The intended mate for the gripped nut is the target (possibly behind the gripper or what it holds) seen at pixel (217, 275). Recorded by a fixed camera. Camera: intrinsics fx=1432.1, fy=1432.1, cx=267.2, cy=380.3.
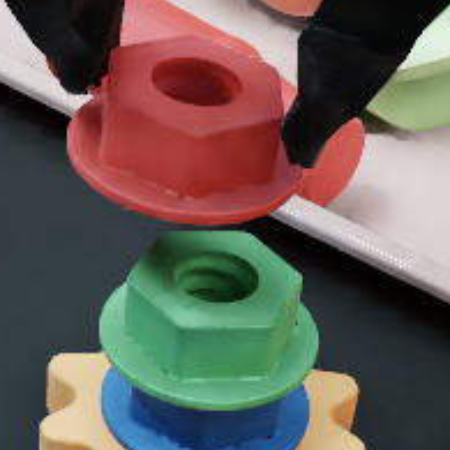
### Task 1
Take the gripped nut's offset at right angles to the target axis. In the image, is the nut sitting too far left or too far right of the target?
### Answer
Left
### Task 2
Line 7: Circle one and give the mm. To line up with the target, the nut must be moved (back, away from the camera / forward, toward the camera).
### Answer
Forward, toward the camera, 4.0 mm
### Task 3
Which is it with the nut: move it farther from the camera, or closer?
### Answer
Move it closer to the camera, 4.0 mm.
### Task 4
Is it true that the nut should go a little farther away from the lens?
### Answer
No
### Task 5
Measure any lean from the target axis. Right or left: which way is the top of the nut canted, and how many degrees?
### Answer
Right, 3 degrees
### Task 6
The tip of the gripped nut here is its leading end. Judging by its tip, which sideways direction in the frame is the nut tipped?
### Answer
Left
